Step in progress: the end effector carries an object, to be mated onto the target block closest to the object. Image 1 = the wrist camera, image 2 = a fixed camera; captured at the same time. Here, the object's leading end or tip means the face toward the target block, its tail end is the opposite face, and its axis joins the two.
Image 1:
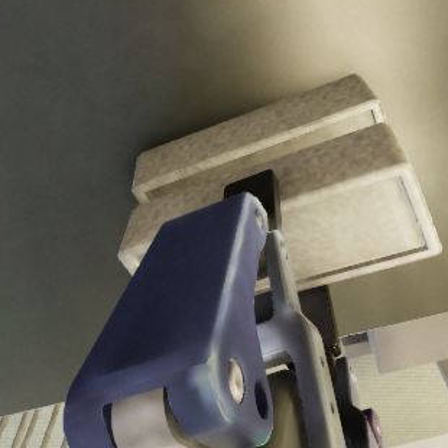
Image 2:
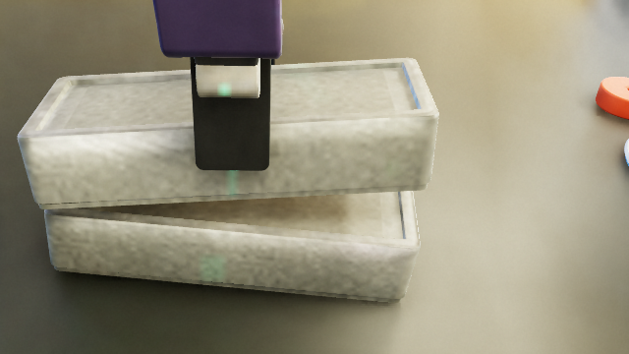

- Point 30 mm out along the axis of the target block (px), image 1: (277, 227)
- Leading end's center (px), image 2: (238, 167)
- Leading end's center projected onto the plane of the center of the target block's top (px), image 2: (237, 194)
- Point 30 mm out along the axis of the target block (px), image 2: (244, 116)

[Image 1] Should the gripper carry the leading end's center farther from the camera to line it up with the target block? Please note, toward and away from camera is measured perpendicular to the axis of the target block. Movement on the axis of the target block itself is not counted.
No

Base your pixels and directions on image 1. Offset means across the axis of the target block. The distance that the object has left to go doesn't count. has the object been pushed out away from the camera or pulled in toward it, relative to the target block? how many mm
pushed out away from the camera, 3 mm

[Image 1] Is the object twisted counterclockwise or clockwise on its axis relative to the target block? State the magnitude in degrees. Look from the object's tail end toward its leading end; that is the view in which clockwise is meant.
4° counterclockwise

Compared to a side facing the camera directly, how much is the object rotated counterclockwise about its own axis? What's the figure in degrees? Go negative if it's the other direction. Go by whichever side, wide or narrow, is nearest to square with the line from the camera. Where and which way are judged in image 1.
+26
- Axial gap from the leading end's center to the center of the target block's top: 11 mm
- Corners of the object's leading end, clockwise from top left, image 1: (135, 204), (386, 119), (416, 200), (181, 269)
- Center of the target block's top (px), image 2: (241, 190)
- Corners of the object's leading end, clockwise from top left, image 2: (76, 146), (407, 128), (428, 192), (39, 214)
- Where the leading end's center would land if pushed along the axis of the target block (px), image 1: (270, 186)
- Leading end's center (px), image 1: (272, 202)
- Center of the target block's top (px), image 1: (269, 182)

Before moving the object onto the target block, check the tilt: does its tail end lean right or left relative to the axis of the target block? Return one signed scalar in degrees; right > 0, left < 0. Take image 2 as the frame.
-8
